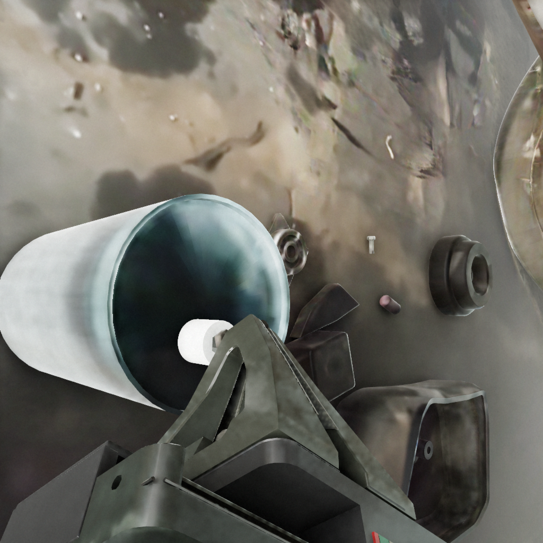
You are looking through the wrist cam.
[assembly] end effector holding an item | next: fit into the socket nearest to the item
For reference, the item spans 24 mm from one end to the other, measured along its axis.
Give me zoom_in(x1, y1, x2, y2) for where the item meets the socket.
zoom_in(170, 300, 270, 400)
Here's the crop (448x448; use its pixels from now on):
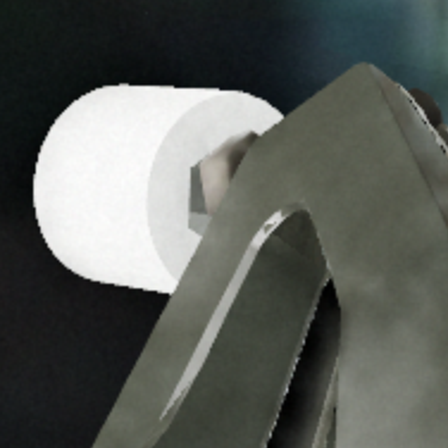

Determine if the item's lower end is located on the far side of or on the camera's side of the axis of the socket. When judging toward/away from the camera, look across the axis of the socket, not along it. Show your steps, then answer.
Leading end at (234, 189), socket at (229, 195)
Gap along the axis ≈ 3.2 mm
Pushed straight in, it lands at (212, 187)
Its miss has a component of 18.1 px towards the camera
Scale that way ≈ 8.86 px/mm
Offset = 18.1 / 8.86 = 2.0 mm
Final answer: camera's side

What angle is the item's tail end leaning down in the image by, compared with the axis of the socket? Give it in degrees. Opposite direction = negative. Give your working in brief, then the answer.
Leading end at (234, 189)
10 mm back along its center line: (307, 160)
If it were straight, that would be at (306, 197)
The difference has a component of 36.5 px up in the image
At about 11.88 px/mm, that's 36.5 / 11.88 = 3.1 mm
Its tail end leans asin(3.1 / 10) = 18° that way, so its leading end points down in the image
Final answer: -18
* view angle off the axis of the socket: 38 deg
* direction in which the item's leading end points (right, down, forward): [-0.69, 0.34, 0.64]
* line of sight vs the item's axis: 41 deg
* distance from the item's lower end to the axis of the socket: 2.1 mm
